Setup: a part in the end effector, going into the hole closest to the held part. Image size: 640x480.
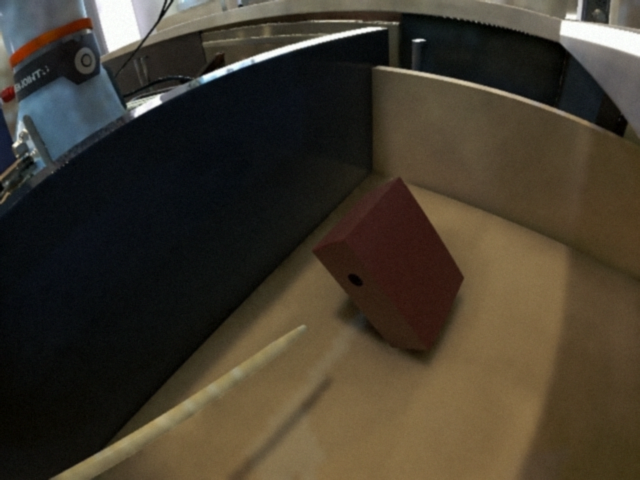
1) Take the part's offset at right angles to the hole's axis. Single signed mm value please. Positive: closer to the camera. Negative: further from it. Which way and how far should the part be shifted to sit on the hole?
-1.5
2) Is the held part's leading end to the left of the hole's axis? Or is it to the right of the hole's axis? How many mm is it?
Left, 3.9 mm
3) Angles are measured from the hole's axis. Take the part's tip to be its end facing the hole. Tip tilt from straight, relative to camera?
11.7° away from the camera.
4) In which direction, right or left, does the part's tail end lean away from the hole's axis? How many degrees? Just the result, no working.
Left, 11.1°
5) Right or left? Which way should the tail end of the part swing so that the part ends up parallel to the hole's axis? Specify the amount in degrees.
Right, 11.1°
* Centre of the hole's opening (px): [355, 280]
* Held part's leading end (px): [305, 326]
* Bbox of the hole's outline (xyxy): [348, 273, 362, 286]
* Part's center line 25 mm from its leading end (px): [257, 361]
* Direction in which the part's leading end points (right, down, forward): [0.67, -0.37, 0.64]
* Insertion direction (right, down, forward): [0.59, -0.61, 0.53]
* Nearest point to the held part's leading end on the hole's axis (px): [312, 333]
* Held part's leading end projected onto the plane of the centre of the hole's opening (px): [349, 273]
